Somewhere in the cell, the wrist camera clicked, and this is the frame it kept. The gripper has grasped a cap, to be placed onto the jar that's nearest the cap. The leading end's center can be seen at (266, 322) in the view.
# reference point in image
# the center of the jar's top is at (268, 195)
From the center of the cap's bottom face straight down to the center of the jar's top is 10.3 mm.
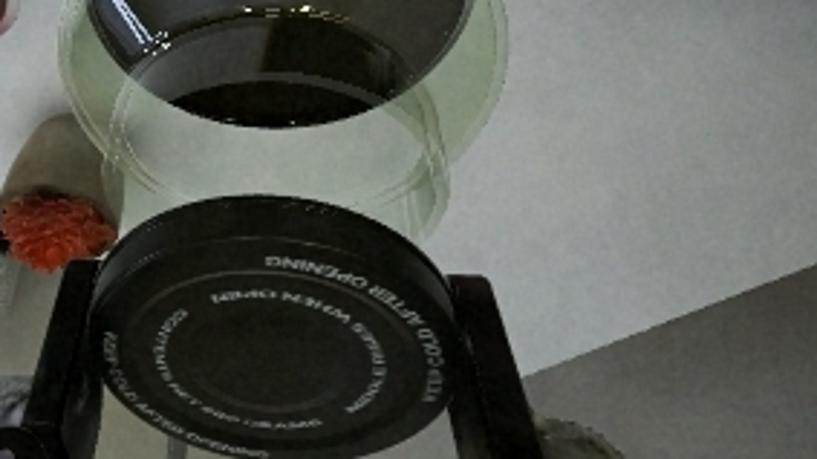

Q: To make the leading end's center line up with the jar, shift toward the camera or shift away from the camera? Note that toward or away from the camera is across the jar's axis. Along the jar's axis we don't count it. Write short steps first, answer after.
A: Leading end at (266, 322), jar at (268, 195)
Gap along the axis ≈ 10.3 mm
Pushed straight on, it lands at (266, 275)
Its miss has a component of 79.7 px away from the camera
Scale that way ≈ 3.15 px/mm
Offset = 79.7 / 3.15 = 25.3 mm
Answer: toward
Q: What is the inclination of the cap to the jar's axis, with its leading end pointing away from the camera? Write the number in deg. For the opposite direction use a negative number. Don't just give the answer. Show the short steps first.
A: Leading end at (266, 322)
10 mm back along its center line: (266, 368)
If it were straight, that would be at (265, 372)
The difference has a component of 3.4 px toward the camera
At about 2.67 px/mm, that's 3.4 / 2.67 = 1.3 mm
Its tail end leans asin(1.3 / 10) = 7° that way, so its leading end points away from the camera
Answer: 7
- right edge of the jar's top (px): (450, 203)
